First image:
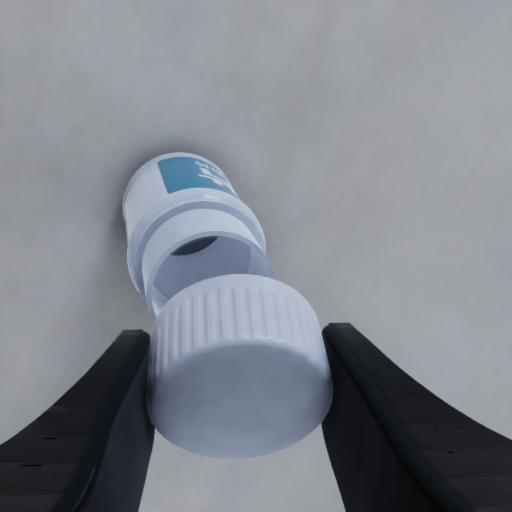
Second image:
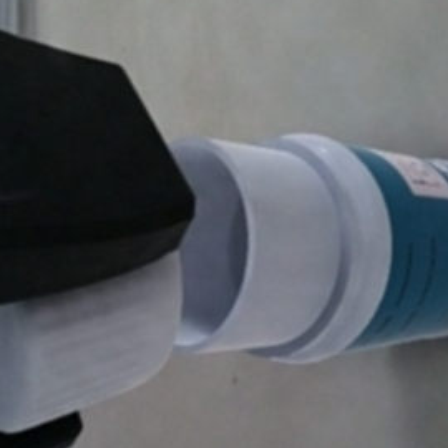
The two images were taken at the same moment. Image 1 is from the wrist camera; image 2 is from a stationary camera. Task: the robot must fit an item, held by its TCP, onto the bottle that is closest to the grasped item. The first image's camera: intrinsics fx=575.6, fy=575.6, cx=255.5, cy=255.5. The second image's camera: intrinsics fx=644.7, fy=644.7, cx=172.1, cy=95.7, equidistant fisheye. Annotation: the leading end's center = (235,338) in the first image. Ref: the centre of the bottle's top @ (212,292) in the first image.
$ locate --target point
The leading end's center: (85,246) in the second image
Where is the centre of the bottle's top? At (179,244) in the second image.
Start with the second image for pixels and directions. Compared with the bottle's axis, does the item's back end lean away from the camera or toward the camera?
toward

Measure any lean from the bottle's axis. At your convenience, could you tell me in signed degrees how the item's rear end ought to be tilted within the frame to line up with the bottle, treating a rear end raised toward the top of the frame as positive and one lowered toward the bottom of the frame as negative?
+16°

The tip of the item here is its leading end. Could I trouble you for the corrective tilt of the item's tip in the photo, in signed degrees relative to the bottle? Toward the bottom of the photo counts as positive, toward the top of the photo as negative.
+16°

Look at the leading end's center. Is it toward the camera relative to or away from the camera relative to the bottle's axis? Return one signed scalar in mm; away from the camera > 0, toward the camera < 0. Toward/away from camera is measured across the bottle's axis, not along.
-3.6

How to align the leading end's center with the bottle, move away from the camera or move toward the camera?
away
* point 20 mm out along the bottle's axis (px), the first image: (228,334)
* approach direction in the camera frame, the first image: [-0.23, -0.38, 0.90]
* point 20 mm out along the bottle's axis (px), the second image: (50,236)
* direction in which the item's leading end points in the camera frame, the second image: [0.75, -0.09, 0.65]
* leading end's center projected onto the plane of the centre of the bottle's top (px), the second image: (195,251)
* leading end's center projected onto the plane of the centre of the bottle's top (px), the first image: (221,302)
